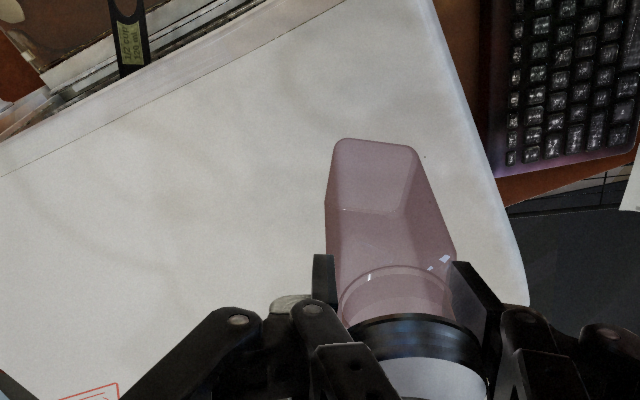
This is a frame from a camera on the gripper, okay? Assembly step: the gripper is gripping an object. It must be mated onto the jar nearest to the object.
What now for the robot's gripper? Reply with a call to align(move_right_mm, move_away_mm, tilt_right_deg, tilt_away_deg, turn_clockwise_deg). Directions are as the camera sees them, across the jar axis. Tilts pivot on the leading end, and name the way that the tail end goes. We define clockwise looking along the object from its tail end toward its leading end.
align(0.1, 7.8, 2, -10, 0)
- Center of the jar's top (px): (401, 339)
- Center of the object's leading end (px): (403, 356)
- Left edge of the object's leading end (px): (328, 362)
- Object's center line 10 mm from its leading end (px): (406, 389)
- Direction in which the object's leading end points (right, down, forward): [0.03, -0.67, 0.74]
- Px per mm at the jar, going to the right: 3.1
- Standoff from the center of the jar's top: 13 mm
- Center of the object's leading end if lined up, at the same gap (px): (406, 373)
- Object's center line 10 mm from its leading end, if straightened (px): (407, 386)
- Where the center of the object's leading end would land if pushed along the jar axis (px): (398, 322)
